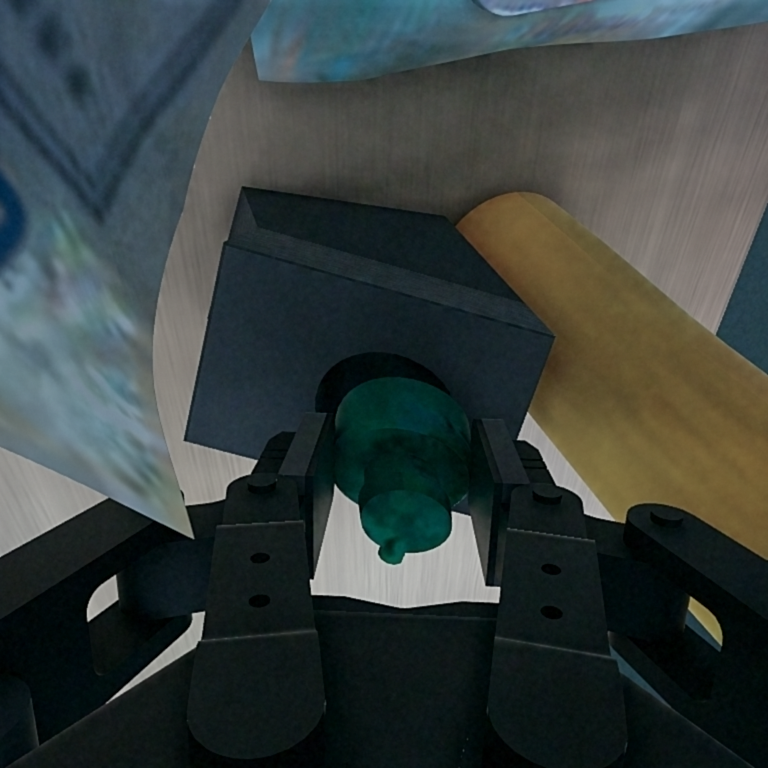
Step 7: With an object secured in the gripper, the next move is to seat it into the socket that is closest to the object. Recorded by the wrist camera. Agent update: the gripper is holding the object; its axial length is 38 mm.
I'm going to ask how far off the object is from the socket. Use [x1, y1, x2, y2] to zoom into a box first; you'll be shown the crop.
[230, 260, 550, 580]
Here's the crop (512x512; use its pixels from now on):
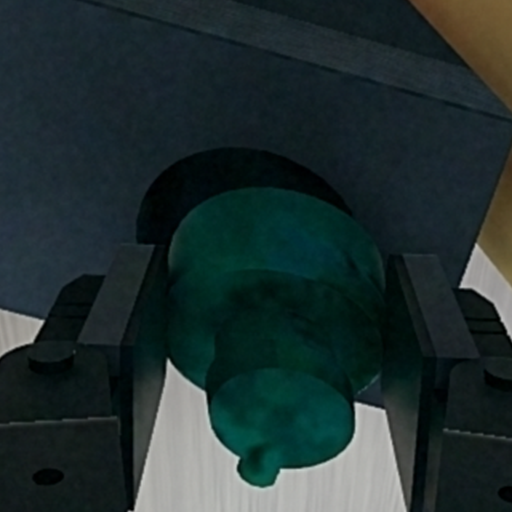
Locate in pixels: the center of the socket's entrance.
(249, 241)
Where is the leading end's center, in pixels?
(276, 266)
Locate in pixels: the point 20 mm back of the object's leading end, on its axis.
(278, 344)
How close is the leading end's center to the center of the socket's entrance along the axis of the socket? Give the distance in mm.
6 mm
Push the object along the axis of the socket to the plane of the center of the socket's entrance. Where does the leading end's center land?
(276, 253)
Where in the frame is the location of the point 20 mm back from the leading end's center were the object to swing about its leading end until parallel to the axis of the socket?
(277, 317)
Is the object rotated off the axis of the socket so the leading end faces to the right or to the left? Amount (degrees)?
1° left
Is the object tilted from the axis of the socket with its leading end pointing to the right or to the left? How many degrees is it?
1° left
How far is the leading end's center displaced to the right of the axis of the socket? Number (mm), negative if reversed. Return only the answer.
5
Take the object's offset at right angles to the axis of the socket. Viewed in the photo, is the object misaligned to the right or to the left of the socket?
Right
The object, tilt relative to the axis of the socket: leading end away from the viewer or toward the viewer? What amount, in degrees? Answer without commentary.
13° toward
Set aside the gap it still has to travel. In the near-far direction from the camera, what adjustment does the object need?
Move it nearer the camera.
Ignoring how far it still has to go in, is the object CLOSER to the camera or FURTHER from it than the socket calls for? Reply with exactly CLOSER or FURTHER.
FURTHER
